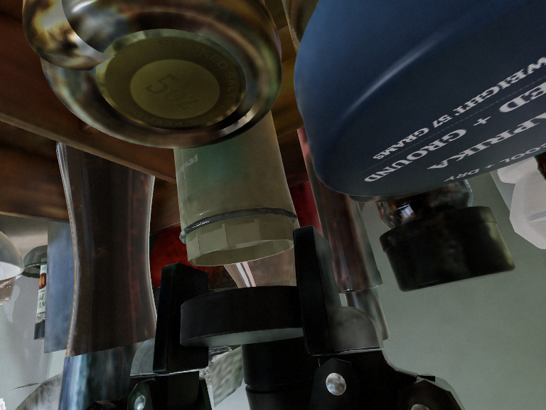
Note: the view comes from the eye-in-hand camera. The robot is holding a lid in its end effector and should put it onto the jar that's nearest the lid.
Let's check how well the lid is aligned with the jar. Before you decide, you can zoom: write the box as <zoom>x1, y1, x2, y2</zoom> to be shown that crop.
<zoom>80, 160, 320, 400</zoom>
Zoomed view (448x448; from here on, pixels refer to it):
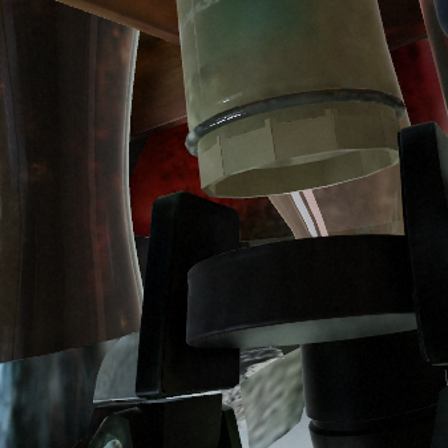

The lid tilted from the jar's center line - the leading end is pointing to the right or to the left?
Right

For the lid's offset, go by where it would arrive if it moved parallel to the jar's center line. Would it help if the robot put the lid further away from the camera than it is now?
Yes

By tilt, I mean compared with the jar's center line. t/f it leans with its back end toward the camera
true

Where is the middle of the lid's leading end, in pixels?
(320, 266)

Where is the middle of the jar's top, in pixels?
(306, 175)

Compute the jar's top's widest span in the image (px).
203

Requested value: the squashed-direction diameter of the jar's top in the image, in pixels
35

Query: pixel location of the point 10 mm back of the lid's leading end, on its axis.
(324, 321)

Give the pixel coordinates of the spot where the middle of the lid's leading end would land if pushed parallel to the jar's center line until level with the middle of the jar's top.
(305, 170)
